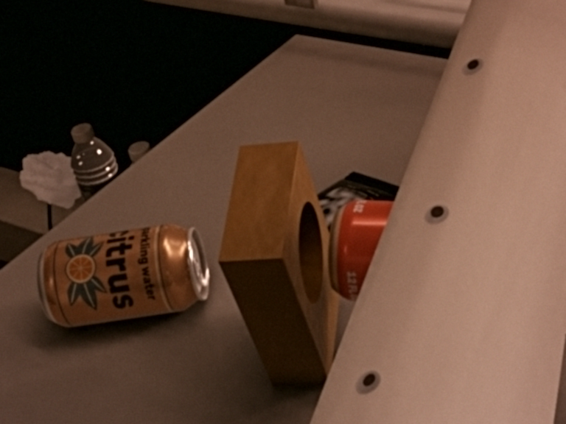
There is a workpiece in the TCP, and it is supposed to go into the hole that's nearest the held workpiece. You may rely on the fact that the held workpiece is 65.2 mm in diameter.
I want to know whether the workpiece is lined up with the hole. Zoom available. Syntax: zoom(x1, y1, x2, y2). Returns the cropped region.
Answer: zoom(240, 160, 430, 350)
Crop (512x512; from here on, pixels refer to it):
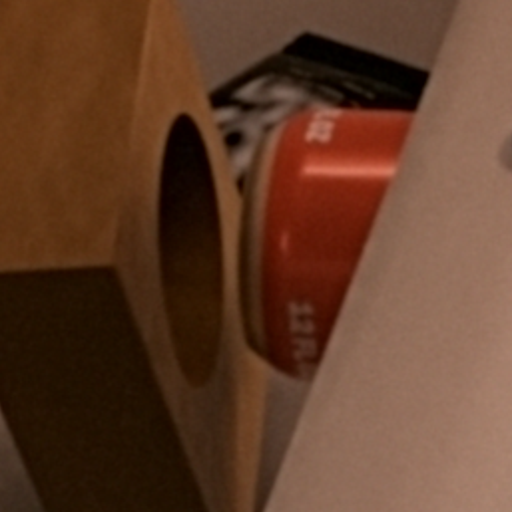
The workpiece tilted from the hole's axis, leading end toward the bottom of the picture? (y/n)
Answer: no
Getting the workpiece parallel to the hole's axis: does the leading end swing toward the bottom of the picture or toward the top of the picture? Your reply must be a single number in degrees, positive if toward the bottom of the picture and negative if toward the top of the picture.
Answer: 6
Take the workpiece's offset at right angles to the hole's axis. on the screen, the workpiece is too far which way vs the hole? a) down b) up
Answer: b
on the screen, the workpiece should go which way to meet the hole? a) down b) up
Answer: a
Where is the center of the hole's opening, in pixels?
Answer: (192, 251)
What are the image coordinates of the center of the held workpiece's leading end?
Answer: (258, 242)
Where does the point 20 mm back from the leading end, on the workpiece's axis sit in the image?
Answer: (341, 246)
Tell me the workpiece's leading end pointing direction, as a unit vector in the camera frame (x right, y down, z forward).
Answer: [-0.97, -0.05, 0.24]
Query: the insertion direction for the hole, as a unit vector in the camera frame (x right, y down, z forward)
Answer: [-0.97, 0.06, 0.25]
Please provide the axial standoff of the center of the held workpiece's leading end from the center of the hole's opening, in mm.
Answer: 16.3 mm
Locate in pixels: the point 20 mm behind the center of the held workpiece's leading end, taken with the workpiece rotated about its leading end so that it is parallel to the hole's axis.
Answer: (341, 237)
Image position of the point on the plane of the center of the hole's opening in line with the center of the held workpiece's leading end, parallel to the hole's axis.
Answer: (192, 246)
